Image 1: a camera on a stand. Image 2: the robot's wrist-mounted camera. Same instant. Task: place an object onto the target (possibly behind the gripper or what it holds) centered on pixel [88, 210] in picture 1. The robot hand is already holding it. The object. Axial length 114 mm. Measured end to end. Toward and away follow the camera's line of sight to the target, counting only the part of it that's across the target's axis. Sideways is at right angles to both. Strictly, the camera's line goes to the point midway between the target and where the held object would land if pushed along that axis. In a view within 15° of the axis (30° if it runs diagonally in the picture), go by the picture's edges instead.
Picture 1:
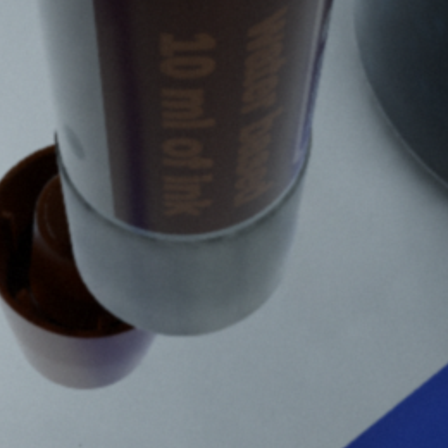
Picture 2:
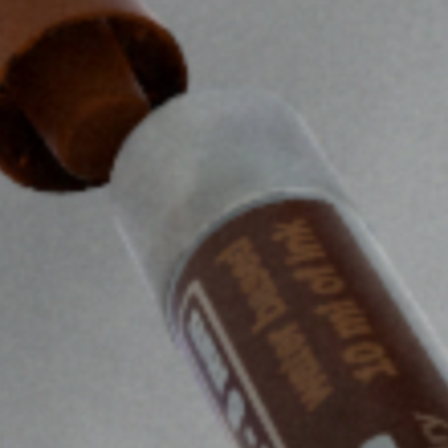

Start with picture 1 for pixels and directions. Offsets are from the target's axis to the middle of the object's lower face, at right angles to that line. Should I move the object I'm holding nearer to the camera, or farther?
I should move it farther.
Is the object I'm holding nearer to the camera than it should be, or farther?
It's nearer than it should be.
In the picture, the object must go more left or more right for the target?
More left
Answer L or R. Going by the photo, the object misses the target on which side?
R
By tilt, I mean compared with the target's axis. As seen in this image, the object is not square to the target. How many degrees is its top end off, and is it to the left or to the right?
5 degrees, to the left
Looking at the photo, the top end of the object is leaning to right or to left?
left
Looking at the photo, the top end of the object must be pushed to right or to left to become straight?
right
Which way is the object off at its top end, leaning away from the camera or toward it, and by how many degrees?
Away from the camera, 4°
